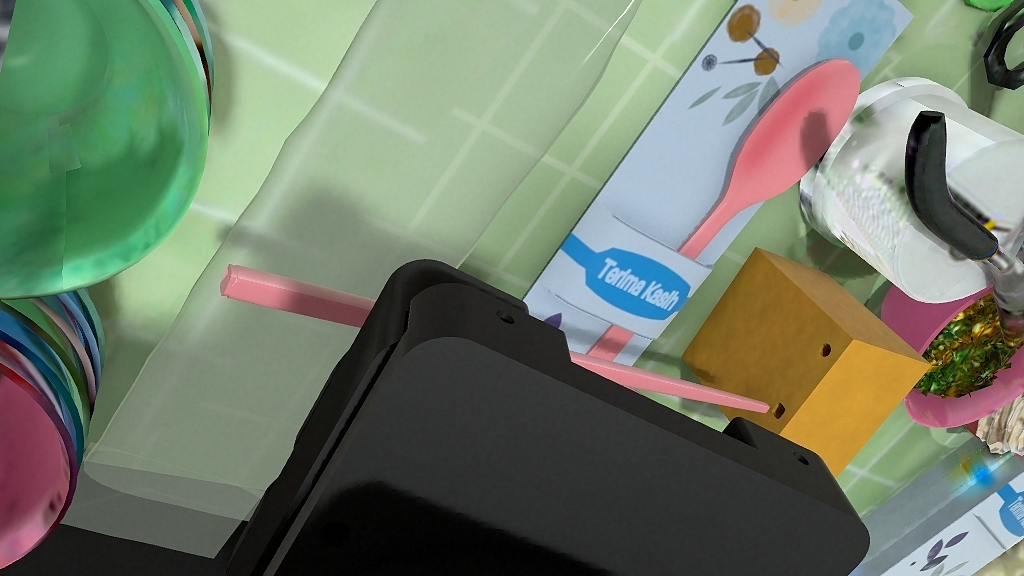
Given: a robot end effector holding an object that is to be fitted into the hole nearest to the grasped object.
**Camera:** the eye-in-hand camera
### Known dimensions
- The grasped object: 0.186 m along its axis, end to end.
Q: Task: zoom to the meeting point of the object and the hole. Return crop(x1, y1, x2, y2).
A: crop(690, 340, 820, 470)
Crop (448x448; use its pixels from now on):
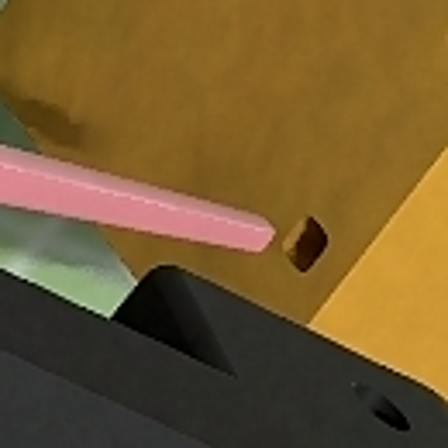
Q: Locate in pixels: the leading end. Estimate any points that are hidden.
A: [258, 233]
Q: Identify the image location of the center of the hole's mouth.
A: [305, 243]
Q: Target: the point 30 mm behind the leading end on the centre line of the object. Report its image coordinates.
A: [65, 187]
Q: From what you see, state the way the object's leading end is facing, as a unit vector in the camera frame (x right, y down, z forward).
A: [0.79, 0.23, 0.57]
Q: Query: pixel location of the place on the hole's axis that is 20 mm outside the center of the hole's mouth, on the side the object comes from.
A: [164, 208]
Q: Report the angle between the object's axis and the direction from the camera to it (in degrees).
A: 36°
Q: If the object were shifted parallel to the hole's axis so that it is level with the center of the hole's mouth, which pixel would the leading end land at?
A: [330, 251]
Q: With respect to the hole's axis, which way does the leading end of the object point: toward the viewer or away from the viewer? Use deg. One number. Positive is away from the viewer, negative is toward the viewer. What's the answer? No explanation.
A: 8
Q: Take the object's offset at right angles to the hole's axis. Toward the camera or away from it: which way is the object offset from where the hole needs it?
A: Toward
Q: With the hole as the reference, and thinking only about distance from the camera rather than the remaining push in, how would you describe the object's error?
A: Closer to the camera than the target
